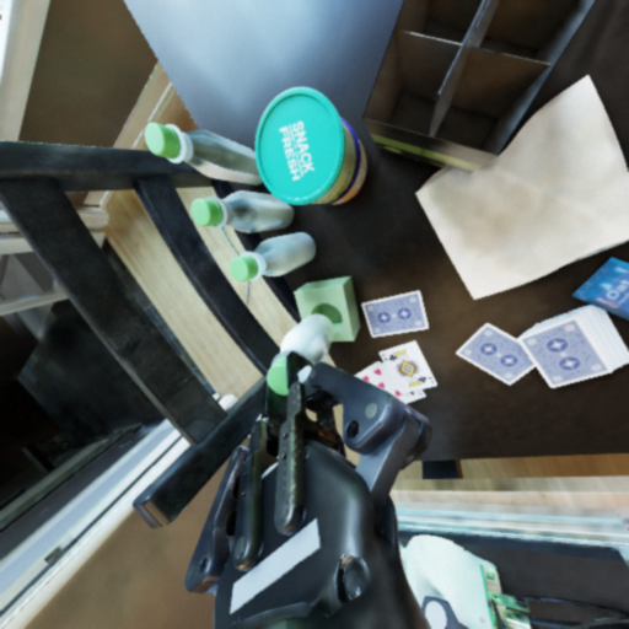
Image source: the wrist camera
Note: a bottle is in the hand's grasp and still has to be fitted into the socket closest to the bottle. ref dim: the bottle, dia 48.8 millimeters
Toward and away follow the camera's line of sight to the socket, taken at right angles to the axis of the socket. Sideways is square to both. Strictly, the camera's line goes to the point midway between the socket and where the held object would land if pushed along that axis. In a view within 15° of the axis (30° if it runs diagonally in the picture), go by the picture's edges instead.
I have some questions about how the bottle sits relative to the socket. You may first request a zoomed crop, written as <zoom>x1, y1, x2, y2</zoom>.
<zoom>250, 260, 400, 410</zoom>
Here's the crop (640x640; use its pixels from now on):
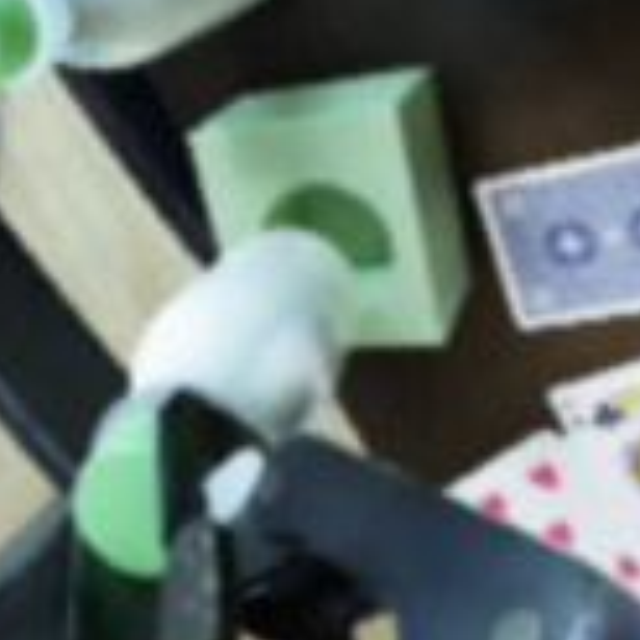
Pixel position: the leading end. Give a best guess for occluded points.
[286, 301]
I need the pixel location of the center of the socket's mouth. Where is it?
[325, 249]
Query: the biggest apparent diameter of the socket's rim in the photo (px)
141 px
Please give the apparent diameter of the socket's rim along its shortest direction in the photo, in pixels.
121 px
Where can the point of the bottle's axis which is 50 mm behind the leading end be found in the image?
[259, 340]
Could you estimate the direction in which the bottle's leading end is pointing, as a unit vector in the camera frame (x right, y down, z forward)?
[0.17, -0.15, 0.97]
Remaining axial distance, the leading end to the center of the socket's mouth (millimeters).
Can't tell exactly from this far: probably 1 to 37 mm. A closer look would help.
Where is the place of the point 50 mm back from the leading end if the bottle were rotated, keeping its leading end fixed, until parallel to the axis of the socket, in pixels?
[227, 378]
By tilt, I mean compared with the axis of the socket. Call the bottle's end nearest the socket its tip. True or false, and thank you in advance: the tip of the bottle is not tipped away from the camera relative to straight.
False
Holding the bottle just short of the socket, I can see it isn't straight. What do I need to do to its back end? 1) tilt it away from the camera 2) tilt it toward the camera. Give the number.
1
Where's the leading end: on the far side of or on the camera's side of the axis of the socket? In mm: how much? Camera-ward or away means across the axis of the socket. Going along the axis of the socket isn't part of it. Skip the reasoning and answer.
Far side, 6.4 mm
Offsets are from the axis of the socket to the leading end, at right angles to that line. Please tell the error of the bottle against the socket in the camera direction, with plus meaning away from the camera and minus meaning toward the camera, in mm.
+6.4 mm
